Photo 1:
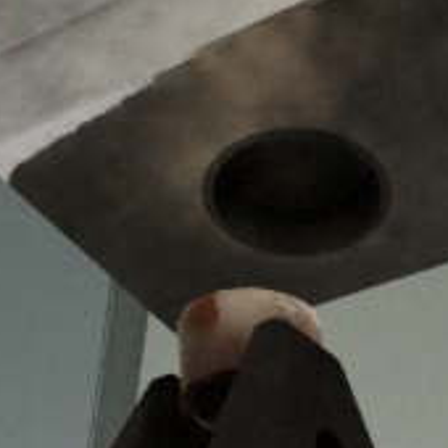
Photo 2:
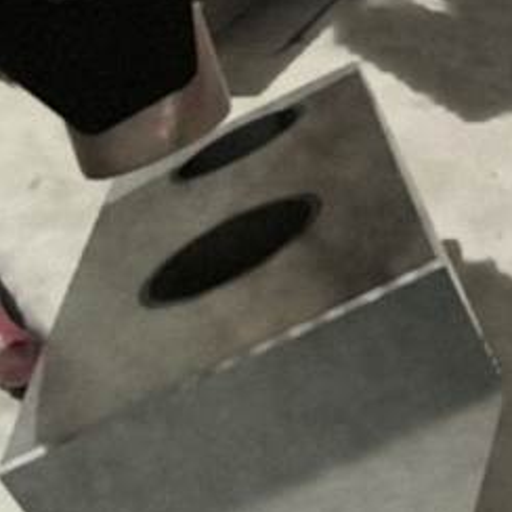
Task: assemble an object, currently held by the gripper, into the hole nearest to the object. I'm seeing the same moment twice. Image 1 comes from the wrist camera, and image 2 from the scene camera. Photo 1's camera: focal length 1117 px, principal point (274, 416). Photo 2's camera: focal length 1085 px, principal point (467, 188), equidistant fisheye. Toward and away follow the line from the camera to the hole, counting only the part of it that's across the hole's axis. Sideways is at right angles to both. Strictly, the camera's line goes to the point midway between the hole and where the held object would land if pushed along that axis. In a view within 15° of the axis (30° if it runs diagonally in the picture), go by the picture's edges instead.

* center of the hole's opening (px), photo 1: (297, 197)
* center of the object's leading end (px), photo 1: (249, 325)
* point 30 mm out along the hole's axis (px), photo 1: (305, 377)
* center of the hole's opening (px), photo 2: (228, 248)
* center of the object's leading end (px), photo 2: (158, 142)
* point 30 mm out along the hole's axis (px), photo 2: (120, 49)
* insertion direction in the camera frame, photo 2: [0.40, 0.85, 0.35]
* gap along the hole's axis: 18.7 mm
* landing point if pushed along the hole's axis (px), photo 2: (230, 270)
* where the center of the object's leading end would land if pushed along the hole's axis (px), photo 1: (247, 217)
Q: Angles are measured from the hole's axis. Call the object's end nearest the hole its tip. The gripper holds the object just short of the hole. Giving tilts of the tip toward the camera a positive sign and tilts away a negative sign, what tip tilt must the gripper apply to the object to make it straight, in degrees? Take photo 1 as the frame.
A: -4°
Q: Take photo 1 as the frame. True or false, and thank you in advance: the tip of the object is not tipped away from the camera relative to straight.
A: True
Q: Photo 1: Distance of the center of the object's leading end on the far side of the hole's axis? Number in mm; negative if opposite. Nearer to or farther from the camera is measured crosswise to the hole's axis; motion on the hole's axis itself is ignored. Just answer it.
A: 4.2
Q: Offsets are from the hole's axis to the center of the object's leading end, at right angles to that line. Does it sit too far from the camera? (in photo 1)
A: Yes.
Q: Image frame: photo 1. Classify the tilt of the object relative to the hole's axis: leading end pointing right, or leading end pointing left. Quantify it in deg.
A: left, 1 degree
